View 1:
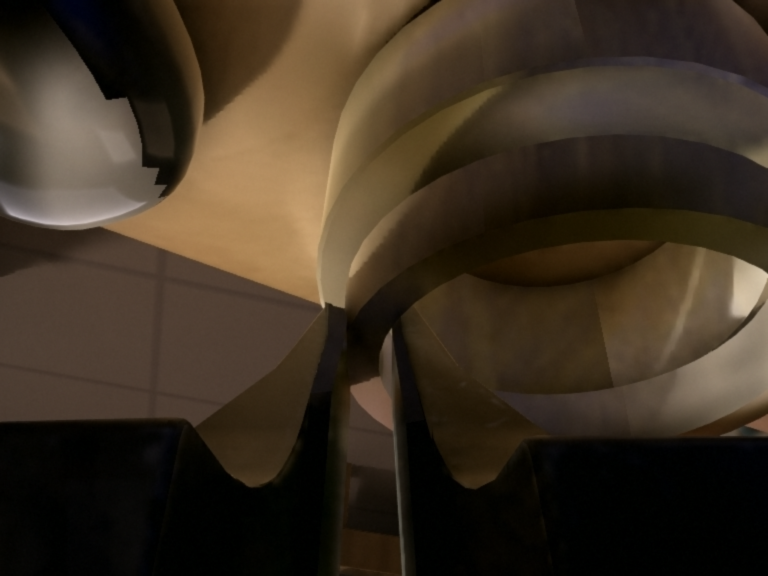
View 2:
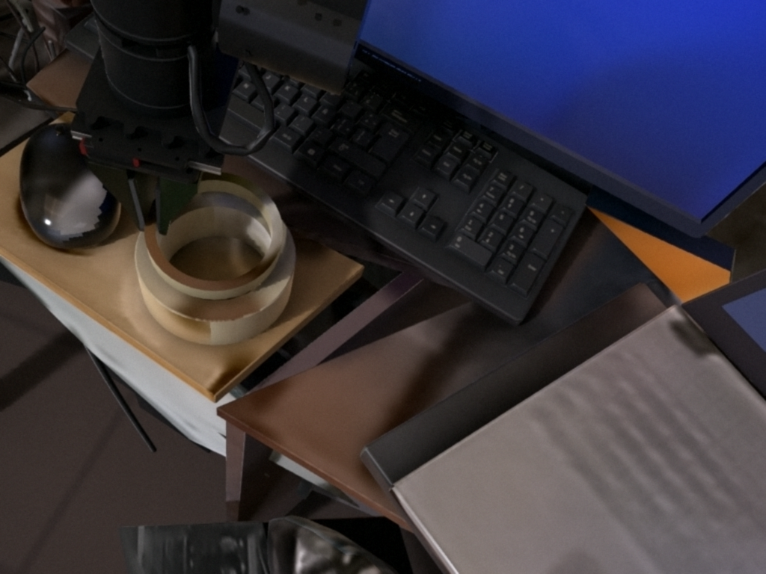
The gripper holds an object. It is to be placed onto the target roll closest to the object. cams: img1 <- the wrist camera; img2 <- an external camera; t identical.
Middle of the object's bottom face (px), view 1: (570, 304)
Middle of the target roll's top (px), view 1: (572, 292)
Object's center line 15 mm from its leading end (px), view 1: (580, 369)
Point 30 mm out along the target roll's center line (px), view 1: (593, 411)
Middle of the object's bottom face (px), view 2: (215, 238)
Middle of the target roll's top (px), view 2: (217, 251)
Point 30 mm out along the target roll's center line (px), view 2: (217, 227)
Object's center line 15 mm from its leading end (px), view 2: (215, 228)
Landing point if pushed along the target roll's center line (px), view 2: (215, 245)
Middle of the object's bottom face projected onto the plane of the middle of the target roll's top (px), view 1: (565, 275)
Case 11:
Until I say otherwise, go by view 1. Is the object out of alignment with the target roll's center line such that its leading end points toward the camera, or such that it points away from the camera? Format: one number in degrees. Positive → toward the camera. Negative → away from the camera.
7.0
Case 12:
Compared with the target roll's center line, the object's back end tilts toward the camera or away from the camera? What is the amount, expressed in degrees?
Away, 7.0 degrees
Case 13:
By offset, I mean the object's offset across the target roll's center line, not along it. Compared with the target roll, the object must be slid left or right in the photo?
Right
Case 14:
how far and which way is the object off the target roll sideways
1 mm left
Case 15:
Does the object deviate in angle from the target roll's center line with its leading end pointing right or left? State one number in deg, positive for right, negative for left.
1.0
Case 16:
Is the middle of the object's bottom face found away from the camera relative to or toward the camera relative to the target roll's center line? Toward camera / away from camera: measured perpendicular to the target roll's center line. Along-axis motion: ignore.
Toward
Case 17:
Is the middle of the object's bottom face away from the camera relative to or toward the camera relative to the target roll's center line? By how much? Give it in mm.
Toward, 6 mm
